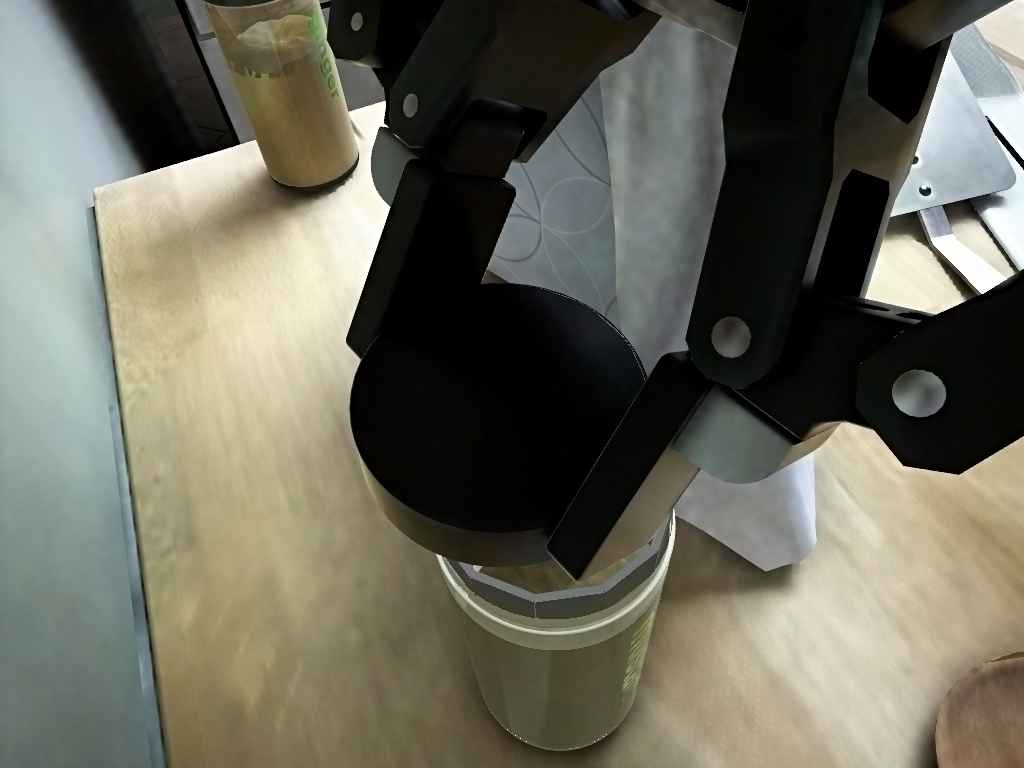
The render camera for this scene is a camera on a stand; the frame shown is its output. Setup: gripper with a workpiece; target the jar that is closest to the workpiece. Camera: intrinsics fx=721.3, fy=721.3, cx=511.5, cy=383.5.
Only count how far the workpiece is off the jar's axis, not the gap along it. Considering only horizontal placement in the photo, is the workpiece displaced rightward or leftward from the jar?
It's displaced leftward.

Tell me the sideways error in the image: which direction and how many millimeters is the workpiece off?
Left, 7.8 mm

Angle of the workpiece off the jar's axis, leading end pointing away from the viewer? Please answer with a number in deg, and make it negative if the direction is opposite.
+2

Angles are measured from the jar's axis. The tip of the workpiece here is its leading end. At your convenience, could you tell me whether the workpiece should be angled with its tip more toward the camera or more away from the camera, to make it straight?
Toward

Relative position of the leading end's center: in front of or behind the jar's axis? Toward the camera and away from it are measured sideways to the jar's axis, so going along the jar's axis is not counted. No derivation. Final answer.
Behind

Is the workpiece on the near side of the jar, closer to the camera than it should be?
No

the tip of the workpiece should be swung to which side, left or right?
right

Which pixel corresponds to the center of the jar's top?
[550, 482]

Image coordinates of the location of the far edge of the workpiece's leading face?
[493, 325]

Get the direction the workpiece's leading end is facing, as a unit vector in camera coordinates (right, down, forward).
[0.01, 0.59, 0.81]

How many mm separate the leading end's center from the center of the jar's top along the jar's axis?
6.3 mm

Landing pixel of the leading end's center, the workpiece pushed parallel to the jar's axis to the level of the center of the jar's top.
[504, 452]

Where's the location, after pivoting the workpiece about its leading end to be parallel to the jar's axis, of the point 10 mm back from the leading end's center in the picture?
[496, 400]
